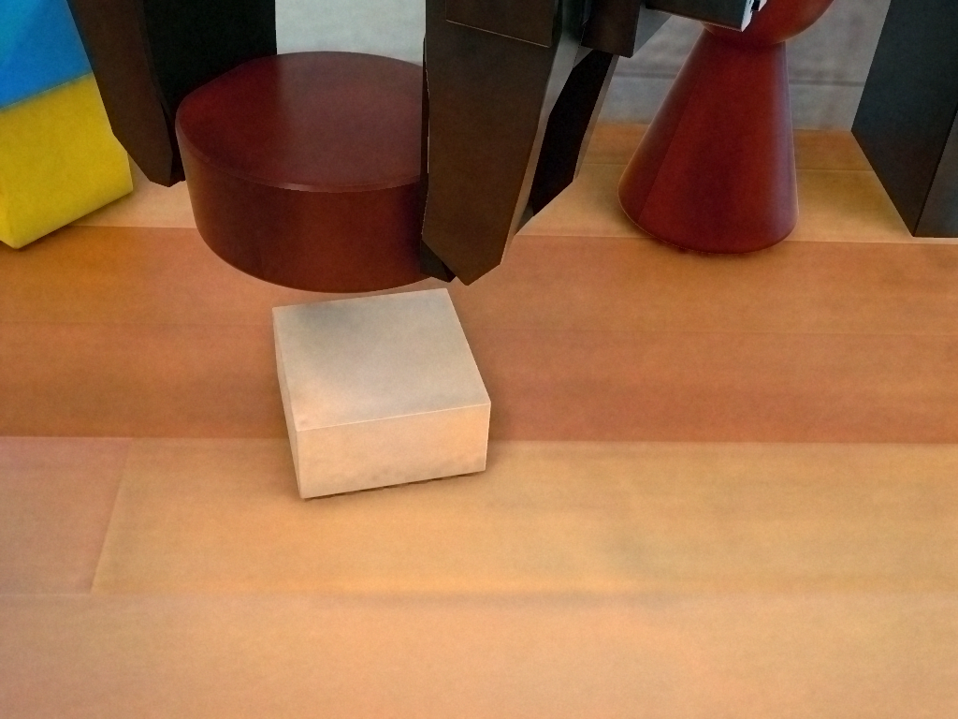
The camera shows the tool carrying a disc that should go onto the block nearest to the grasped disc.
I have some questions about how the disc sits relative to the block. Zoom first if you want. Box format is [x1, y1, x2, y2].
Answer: [80, 40, 560, 520]
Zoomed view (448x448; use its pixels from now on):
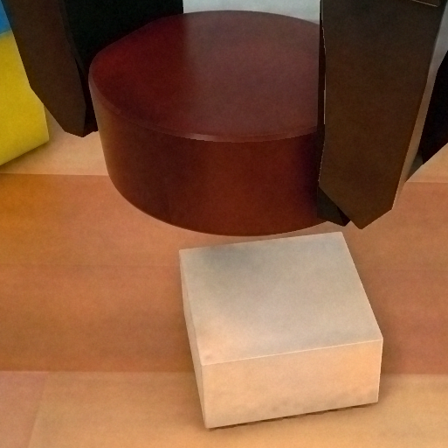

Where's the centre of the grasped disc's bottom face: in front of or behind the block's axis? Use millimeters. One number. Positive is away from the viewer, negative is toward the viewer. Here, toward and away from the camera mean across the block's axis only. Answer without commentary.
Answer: -0.3

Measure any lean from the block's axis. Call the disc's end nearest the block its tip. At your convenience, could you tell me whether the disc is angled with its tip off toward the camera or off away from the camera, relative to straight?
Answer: Toward

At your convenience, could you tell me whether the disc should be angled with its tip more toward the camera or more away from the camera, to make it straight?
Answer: Away

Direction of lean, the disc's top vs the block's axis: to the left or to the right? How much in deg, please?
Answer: 1° right

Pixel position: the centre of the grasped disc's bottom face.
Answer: (244, 163)

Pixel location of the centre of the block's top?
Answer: (276, 292)

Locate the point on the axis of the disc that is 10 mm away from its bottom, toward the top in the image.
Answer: (244, 103)

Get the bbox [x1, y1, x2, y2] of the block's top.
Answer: [177, 229, 385, 365]

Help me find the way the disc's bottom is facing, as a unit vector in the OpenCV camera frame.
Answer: [-0.07, 0.78, 0.62]

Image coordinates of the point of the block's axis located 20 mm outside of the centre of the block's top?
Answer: (276, 193)

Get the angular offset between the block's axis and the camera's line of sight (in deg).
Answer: 49

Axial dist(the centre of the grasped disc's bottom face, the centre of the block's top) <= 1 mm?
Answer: No

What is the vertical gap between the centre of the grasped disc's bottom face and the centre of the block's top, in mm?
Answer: 25.7

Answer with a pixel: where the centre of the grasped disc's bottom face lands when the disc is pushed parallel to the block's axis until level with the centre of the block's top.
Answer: (248, 293)

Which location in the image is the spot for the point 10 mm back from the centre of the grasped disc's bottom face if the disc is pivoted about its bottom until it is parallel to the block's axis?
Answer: (243, 104)
